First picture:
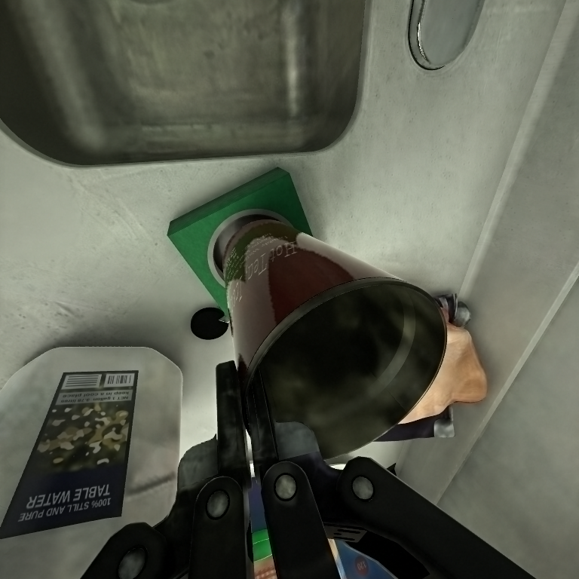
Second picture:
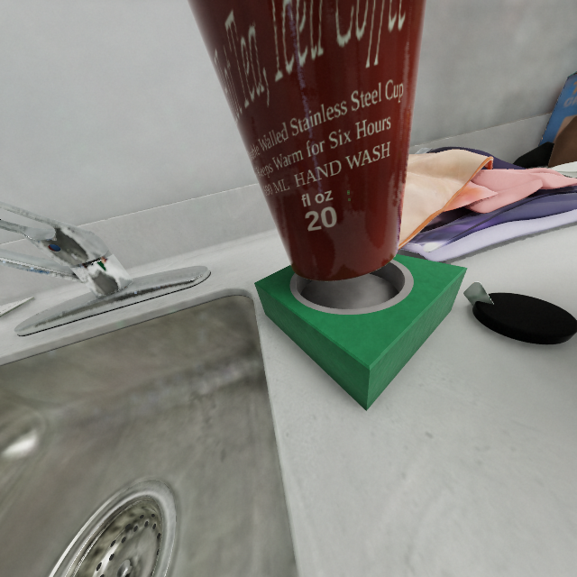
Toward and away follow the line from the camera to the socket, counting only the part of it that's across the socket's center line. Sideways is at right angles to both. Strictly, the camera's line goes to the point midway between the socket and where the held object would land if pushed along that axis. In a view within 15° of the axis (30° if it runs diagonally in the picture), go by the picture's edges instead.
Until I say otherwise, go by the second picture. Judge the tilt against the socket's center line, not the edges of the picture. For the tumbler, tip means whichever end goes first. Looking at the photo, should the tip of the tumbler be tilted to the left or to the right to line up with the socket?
To the left.
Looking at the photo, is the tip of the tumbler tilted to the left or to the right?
To the right.
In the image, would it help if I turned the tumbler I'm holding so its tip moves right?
No
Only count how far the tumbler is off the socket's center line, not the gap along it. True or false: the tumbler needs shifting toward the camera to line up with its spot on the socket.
True
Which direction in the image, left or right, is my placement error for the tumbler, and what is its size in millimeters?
Left, 3.1 mm
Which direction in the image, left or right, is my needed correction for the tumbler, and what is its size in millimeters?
Right, 3.1 mm
